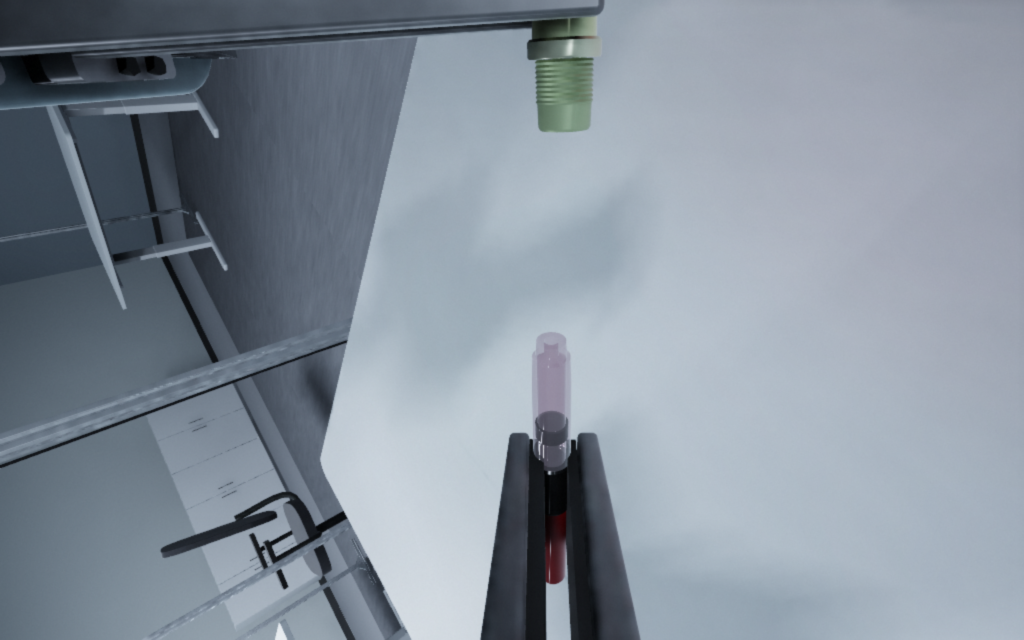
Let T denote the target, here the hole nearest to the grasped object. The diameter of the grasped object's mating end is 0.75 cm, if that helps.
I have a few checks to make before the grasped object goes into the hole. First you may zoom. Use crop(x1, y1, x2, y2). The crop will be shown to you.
crop(290, 10, 850, 570)
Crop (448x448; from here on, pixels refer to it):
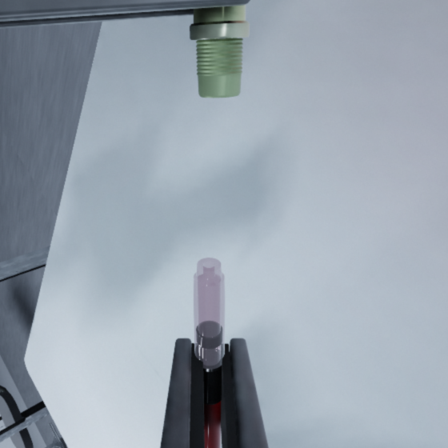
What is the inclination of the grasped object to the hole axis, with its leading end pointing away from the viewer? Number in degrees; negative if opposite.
-6
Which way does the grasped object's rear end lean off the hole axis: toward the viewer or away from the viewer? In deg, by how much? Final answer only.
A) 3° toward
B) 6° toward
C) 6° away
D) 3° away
C
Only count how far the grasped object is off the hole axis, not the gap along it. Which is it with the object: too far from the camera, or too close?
Too close to the camera, 7 mm.
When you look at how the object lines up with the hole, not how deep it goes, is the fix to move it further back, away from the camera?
Yes
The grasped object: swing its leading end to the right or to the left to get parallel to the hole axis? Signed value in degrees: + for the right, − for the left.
0
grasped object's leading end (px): [209, 264]
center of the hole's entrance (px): [219, 95]
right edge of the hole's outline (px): [237, 94]
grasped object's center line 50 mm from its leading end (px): [210, 408]
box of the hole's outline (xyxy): [201, 93, 237, 97]
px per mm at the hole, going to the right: 5.0
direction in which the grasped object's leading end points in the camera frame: [-0.05, -0.84, -0.53]
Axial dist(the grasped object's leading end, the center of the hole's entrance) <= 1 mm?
no
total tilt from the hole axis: 7°
